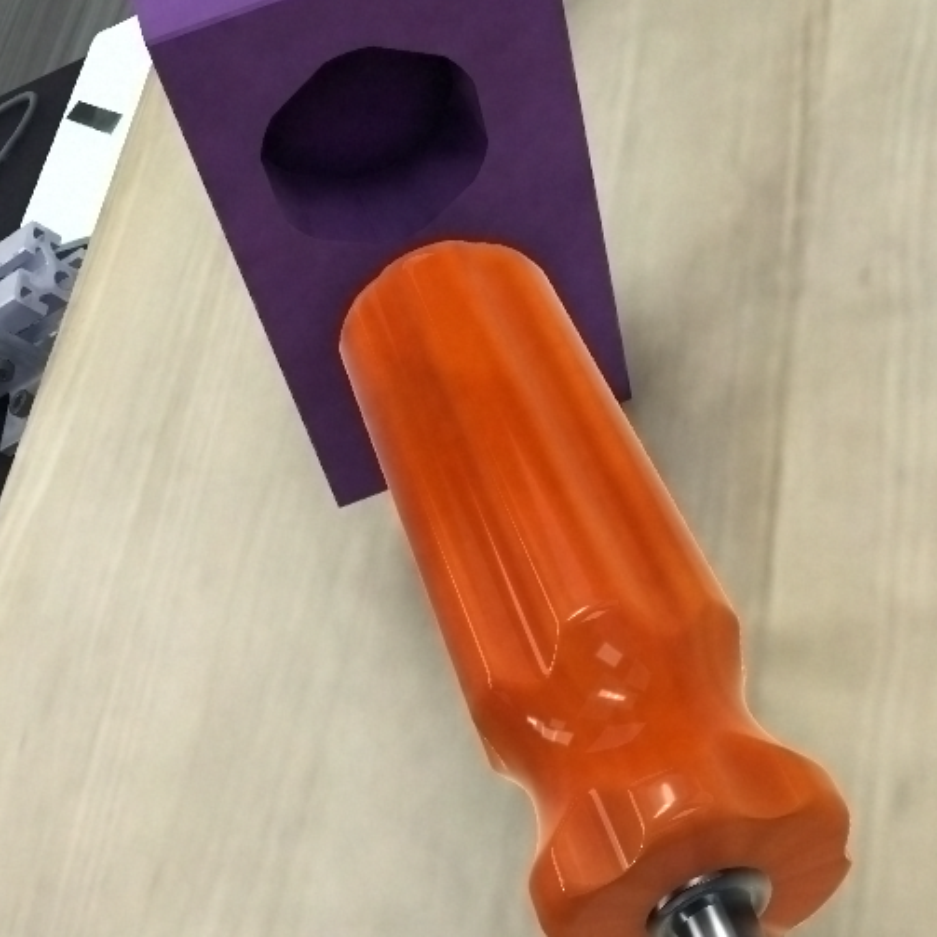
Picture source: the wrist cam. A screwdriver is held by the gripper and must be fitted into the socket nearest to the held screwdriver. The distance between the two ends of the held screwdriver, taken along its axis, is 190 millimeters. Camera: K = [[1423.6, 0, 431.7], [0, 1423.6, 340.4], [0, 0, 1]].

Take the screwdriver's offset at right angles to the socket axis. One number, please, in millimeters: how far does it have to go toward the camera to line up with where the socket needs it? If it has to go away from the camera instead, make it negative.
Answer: +11 mm
